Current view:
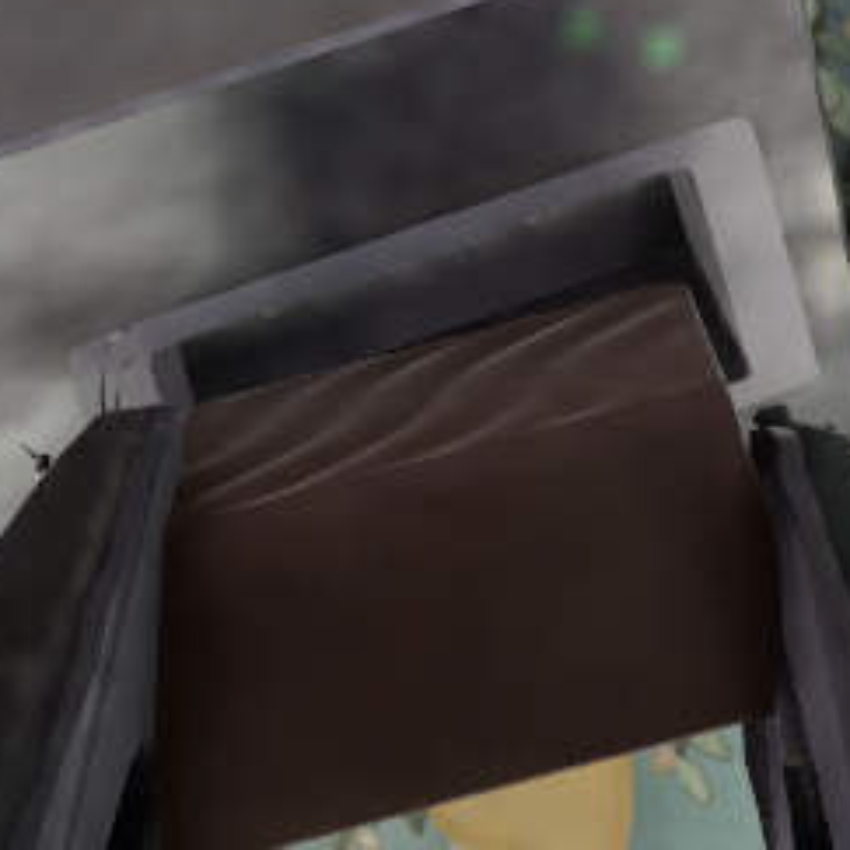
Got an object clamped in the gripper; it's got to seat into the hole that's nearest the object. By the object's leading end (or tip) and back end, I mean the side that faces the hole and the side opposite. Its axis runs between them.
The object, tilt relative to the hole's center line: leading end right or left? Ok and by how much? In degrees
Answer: Right, 6°
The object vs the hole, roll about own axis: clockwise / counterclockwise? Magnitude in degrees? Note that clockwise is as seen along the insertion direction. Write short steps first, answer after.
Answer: Across its leading end, its midline runs from (204, 525) to (724, 388)
Matched to the hole, that would run from (206, 533) to (722, 380)
So it's rolled about 2° clockwise
=> Clockwise, 2°
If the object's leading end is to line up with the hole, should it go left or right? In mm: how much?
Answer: Right, 0.9 mm
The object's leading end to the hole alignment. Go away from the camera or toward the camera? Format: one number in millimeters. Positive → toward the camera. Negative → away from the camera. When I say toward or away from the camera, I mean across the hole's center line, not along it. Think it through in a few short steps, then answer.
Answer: Leading end at (465, 456), hole at (457, 368)
Gap along the axis ≈ 5.2 mm
Pushed straight in, it lands at (449, 391)
Its miss has a component of 19.3 px away from the camera
Scale that way ≈ 11.74 px/mm
Offset = 19.3 / 11.74 = 1.6 mm
=> 1.6
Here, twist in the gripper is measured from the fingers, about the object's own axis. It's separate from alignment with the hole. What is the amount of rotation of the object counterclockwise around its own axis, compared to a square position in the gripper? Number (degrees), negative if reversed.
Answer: 16
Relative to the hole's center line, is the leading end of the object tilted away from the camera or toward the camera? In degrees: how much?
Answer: Away, 29°
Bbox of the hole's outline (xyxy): [130, 156, 752, 576]
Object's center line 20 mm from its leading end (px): (461, 616)
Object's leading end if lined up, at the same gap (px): (474, 432)
